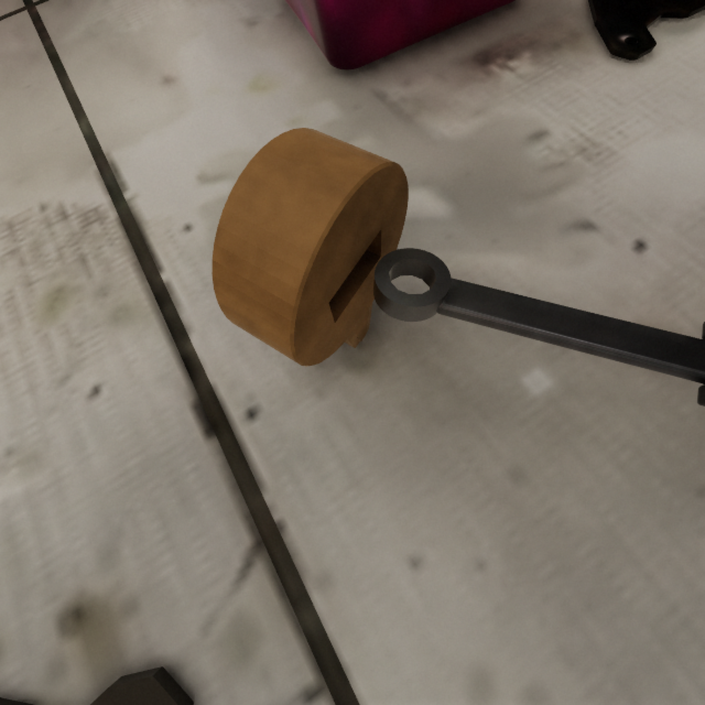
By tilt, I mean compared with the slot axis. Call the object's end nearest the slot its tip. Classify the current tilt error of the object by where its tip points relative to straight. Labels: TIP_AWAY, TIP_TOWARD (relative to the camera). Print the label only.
TIP_TOWARD

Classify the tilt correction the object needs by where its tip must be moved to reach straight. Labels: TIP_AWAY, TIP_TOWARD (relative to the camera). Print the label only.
TIP_AWAY

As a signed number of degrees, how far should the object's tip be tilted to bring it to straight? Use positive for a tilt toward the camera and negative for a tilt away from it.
-6.8°

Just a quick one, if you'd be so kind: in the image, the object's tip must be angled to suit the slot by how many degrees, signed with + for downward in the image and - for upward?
-12.7°

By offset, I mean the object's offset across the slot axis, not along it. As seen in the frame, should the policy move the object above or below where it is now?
Below

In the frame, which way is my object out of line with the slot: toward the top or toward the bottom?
top
